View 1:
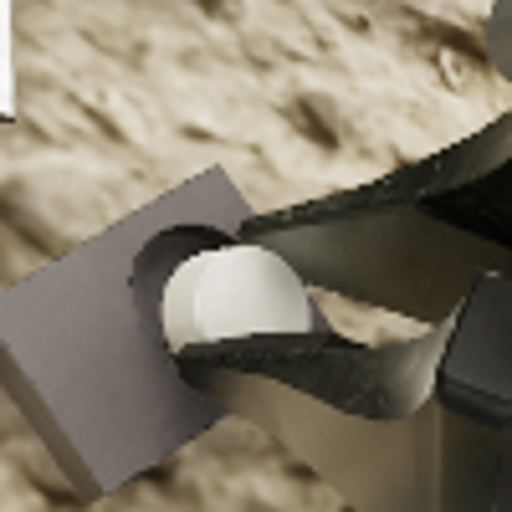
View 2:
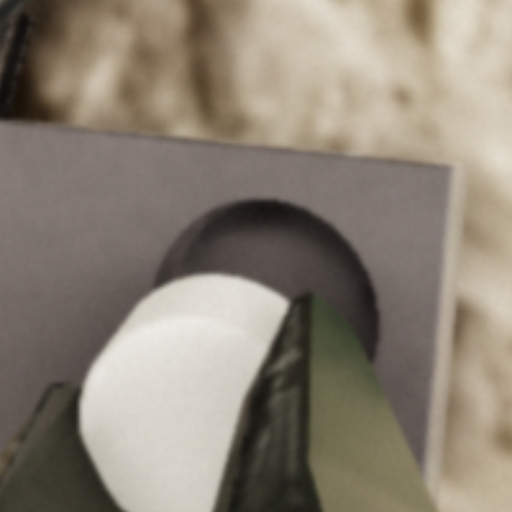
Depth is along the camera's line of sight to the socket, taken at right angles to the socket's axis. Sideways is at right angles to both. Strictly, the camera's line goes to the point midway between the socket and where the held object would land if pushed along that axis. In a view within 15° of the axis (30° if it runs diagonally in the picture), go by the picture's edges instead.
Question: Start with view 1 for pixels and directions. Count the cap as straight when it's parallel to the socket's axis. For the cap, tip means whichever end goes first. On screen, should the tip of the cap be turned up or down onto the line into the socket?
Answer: down
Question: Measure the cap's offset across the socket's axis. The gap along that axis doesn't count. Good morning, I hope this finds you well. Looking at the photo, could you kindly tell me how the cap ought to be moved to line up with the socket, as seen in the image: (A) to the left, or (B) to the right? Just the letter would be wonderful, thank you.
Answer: A
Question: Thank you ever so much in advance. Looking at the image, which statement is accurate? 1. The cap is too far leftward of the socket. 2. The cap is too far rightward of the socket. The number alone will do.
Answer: 2
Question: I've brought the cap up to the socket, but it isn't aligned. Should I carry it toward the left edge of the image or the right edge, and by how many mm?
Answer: The left edge, 2.2 mm
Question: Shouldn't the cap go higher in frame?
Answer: Yes
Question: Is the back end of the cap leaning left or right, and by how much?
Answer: Right, 14°
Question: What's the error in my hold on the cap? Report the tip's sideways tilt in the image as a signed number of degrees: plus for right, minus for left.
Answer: -14°
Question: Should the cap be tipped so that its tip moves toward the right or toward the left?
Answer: Its tip should move toward the right.
